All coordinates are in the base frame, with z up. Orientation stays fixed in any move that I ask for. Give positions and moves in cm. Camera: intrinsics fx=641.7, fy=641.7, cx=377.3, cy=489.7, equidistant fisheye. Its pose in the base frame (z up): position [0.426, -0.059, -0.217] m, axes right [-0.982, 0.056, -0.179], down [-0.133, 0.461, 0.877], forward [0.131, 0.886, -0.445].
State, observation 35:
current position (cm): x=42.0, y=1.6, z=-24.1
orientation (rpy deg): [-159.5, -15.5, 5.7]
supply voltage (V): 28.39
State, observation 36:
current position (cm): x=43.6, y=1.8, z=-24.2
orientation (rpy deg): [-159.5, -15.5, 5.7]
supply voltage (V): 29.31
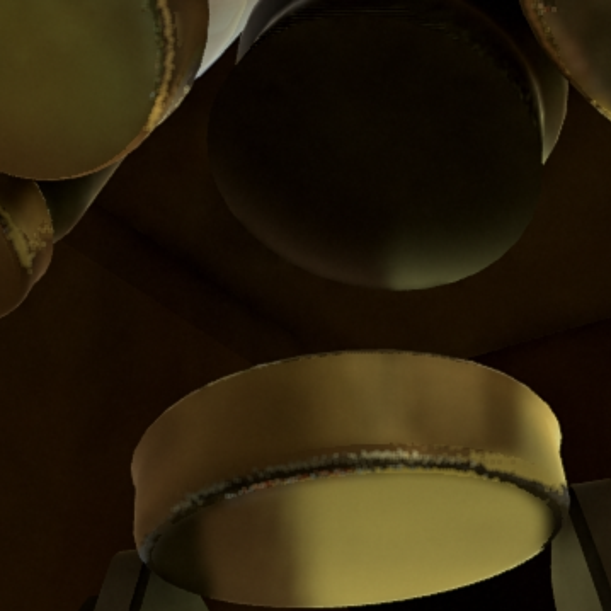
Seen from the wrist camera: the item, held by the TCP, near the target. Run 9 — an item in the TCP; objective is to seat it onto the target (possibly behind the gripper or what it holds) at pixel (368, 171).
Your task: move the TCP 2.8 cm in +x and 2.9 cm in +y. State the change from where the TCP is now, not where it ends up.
x=2.8, y=2.9, z=0.0

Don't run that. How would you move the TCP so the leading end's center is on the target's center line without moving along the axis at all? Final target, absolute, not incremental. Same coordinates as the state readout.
x=43.8, y=-0.2, z=-24.2
